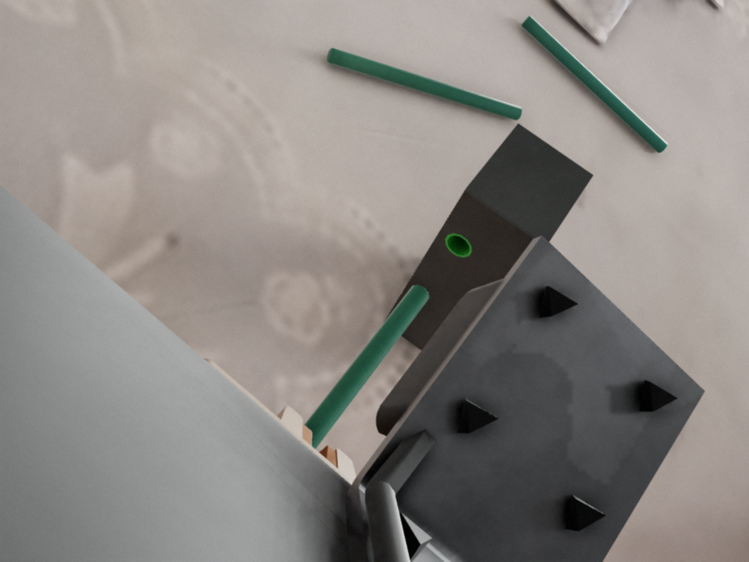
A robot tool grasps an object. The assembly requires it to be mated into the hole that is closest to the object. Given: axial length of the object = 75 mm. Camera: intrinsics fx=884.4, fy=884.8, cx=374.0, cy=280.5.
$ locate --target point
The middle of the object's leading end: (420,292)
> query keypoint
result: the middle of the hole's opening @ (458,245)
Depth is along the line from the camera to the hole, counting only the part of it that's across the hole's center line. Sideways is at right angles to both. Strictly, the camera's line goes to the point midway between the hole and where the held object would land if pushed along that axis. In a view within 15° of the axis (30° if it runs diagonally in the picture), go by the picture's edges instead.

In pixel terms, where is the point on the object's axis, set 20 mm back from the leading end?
(377,348)
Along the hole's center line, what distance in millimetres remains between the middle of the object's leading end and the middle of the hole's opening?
16.9 mm
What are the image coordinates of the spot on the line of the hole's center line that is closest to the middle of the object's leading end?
(425,288)
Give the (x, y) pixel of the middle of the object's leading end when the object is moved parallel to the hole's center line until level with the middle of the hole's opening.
(453,249)
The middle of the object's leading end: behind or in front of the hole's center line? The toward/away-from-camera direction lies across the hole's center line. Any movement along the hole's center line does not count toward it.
Behind
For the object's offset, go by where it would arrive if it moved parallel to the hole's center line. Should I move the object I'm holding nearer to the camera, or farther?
I should move it nearer.
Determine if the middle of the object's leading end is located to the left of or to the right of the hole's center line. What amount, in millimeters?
Left, 0.4 mm
